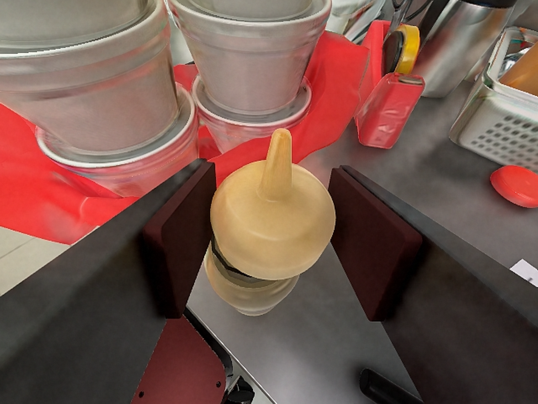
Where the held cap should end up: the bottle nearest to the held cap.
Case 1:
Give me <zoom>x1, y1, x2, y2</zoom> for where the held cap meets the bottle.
<zoom>120, 110, 370, 360</zoom>
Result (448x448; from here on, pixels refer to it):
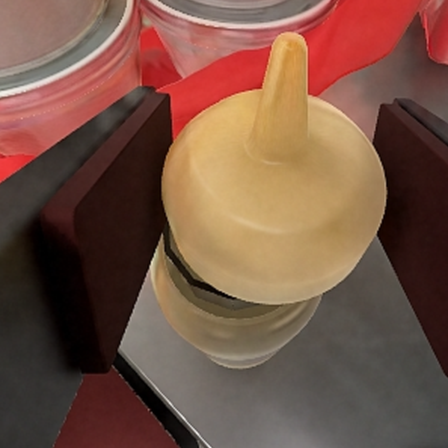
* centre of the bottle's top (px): (240, 217)
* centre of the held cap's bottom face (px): (271, 205)
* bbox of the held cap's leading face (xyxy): [171, 132, 369, 306]
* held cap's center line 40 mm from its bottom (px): (290, 45)
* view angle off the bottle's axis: 22.9°
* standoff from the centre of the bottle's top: 7.5 mm
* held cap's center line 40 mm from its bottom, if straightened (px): (292, 66)
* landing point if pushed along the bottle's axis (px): (269, 218)
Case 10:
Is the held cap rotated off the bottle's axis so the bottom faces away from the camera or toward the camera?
toward
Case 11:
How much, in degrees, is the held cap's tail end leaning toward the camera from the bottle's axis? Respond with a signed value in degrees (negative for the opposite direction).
-5.8
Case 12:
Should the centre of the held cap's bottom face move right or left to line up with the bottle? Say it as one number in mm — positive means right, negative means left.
-6.7
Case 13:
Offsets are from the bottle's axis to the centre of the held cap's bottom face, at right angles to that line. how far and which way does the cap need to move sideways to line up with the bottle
6.7 mm left
